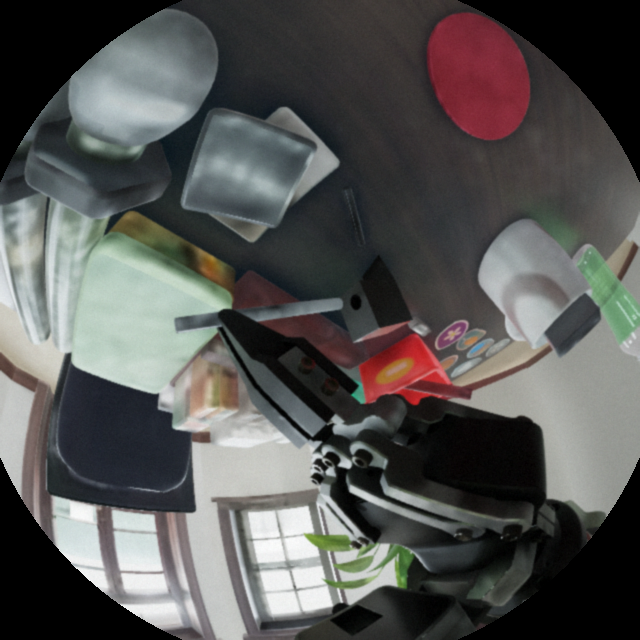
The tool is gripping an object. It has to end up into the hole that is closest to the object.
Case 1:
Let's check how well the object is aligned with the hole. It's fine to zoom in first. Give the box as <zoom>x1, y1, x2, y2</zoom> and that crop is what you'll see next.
<zoom>280, 260, 380, 360</zoom>
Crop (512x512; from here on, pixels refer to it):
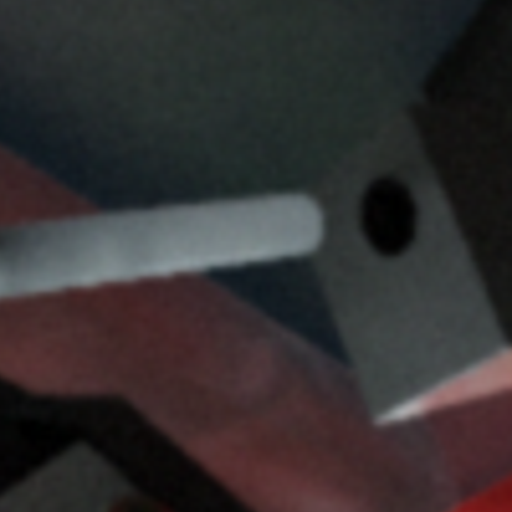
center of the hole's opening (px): [388, 216]
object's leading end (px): [306, 223]
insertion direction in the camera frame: [0.81, -0.13, 0.57]
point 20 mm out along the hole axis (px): [242, 234]
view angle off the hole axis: 46 degrees
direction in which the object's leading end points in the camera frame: [0.81, -0.13, 0.58]
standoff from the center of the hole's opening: 8.4 mm
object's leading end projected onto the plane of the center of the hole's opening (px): [364, 216]

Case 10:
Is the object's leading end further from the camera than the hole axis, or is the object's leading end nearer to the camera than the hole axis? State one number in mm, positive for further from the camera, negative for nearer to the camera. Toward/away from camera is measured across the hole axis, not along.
3.9

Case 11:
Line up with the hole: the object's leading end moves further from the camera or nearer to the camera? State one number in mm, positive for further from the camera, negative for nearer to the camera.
-3.9

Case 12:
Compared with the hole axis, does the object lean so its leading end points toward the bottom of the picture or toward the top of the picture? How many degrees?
0 degrees
